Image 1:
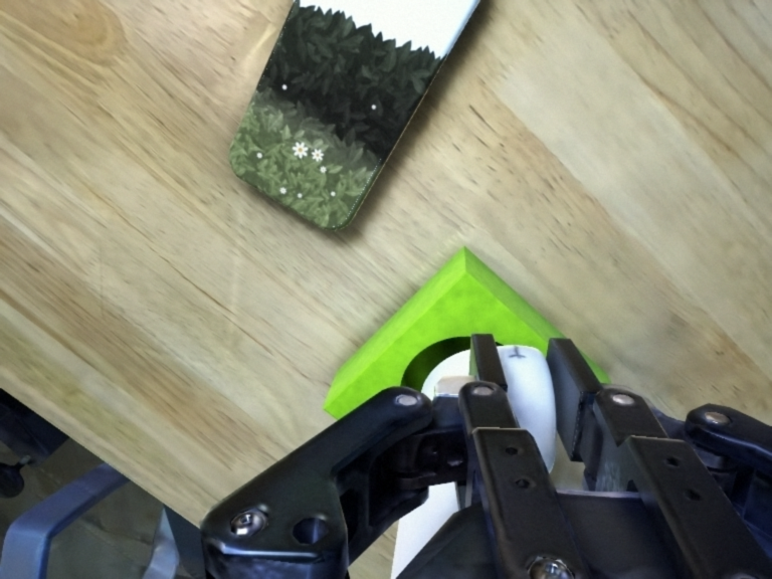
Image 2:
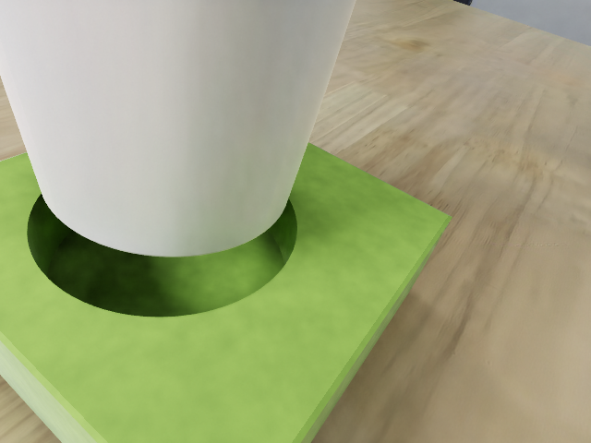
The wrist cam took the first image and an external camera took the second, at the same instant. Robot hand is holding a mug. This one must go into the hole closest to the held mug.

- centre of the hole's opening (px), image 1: [466, 395]
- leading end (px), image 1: [484, 401]
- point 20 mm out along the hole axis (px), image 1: [467, 418]
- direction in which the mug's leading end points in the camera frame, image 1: [0.10, -0.42, 0.90]
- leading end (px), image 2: [174, 177]
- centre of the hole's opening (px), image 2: [173, 211]
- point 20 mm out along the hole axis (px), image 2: [172, 153]
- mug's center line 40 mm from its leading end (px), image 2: [178, 39]
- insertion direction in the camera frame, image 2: [-0.18, 0.74, 0.65]
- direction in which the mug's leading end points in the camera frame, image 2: [-0.21, 0.75, 0.62]
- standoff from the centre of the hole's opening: 5.2 mm
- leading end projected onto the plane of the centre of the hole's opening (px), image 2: [174, 191]
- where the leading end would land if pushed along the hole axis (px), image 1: [484, 395]
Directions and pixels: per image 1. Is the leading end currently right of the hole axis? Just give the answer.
yes
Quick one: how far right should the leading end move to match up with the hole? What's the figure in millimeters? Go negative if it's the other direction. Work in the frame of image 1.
-9.3
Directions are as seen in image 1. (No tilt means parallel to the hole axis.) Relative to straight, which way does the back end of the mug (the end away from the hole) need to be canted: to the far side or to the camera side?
Camera side
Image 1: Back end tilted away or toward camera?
away
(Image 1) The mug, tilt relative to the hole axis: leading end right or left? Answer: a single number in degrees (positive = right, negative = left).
-1
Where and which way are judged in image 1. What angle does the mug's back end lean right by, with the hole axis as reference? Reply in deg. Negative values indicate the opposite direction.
1
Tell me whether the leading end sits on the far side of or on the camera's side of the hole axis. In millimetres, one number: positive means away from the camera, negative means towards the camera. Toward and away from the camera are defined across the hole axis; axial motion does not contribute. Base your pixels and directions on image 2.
9.3
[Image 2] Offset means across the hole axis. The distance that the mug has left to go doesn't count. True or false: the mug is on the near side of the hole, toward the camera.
False
